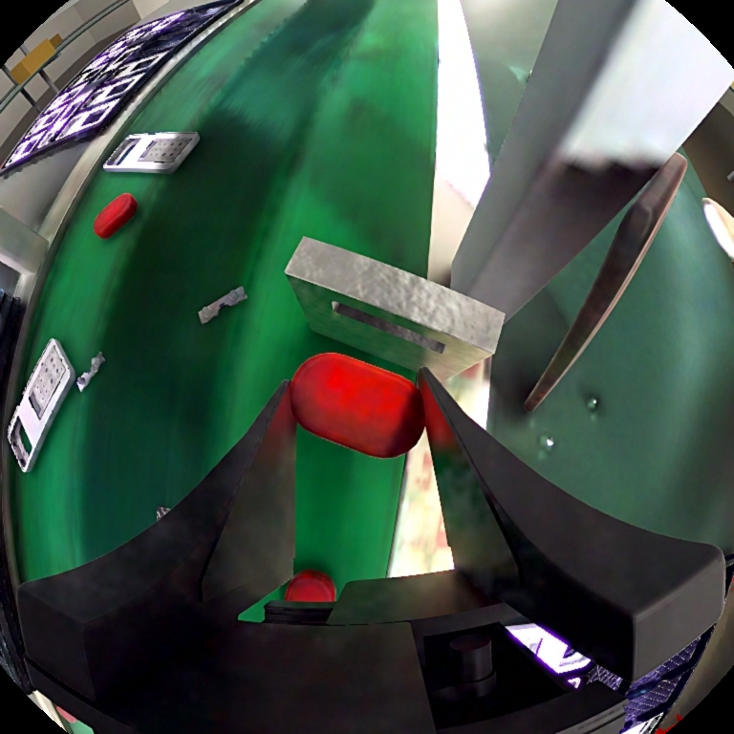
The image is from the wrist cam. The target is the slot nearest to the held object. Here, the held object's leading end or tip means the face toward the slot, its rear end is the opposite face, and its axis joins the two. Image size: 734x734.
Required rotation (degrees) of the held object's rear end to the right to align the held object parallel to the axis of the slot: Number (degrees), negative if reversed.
-1.5
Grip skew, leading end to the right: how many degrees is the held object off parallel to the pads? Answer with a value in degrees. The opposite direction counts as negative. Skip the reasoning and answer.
+25.8
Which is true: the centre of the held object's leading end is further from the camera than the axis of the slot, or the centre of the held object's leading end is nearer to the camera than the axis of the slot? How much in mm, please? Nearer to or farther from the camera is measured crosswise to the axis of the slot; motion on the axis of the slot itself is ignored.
Nearer, 17.6 mm
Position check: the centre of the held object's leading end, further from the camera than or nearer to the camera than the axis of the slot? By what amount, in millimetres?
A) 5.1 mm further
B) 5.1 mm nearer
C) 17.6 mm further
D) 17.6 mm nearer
D
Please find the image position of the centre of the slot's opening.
x=388, y=327
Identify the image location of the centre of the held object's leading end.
x=372, y=366
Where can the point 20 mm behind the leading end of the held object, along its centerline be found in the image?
x=354, y=413
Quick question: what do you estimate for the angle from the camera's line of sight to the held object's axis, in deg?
79.8°
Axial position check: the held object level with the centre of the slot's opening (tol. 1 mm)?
No
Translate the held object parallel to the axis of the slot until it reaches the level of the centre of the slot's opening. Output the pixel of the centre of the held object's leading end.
x=393, y=315
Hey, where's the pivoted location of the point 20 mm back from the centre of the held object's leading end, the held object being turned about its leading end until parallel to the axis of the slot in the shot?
x=353, y=412
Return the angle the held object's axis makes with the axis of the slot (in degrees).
1.5°
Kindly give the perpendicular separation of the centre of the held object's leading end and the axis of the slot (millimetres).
17.6 mm
